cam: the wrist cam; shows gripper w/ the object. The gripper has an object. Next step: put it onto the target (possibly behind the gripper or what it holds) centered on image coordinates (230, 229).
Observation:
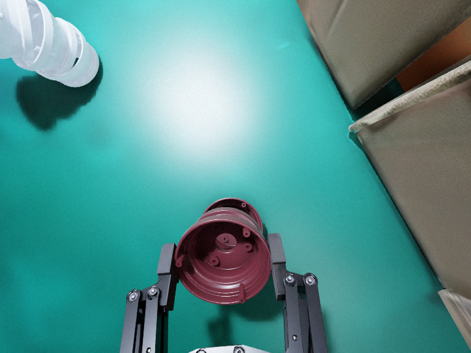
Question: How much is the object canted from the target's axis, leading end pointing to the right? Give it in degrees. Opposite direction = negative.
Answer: 0
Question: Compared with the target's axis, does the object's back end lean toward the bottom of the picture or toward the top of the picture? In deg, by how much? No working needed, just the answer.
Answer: down, 16 degrees
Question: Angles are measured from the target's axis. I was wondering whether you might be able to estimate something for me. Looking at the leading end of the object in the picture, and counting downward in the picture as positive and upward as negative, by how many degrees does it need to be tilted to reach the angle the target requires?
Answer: +16°
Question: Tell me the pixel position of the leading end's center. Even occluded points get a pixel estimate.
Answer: (226, 240)
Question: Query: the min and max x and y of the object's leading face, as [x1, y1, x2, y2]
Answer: [191, 206, 262, 271]
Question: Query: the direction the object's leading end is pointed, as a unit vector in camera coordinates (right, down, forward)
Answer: [0.04, -0.23, 0.97]
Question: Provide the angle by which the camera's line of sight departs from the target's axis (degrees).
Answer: 13 degrees
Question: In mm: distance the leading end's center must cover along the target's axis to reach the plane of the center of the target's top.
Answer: Unclear when looking along the axis: about 21 to 42 mm. A side view would help.
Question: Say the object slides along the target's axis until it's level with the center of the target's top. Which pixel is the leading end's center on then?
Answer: (229, 229)
